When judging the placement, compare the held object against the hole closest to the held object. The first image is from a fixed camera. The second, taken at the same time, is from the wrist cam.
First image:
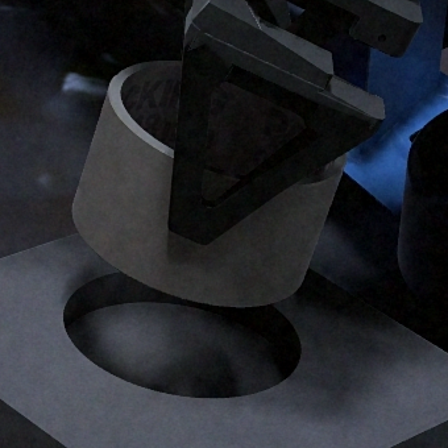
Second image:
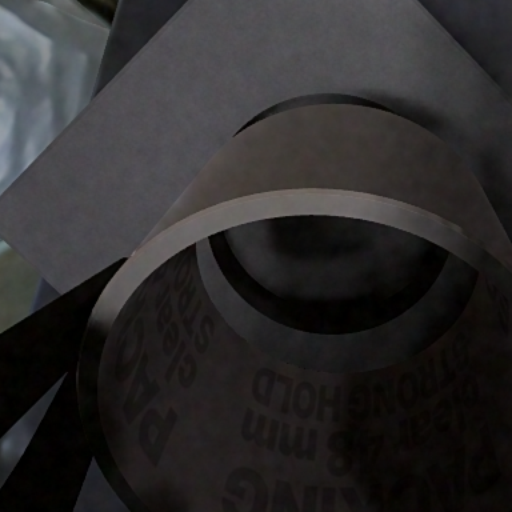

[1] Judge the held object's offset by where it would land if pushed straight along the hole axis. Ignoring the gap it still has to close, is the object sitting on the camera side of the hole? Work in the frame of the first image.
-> No
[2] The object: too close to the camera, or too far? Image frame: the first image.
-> Too far
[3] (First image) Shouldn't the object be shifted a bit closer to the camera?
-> Yes
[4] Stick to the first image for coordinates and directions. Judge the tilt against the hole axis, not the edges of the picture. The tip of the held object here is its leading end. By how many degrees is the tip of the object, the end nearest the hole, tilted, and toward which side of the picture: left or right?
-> 7° to the left
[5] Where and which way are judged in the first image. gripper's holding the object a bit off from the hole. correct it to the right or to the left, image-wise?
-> to the right
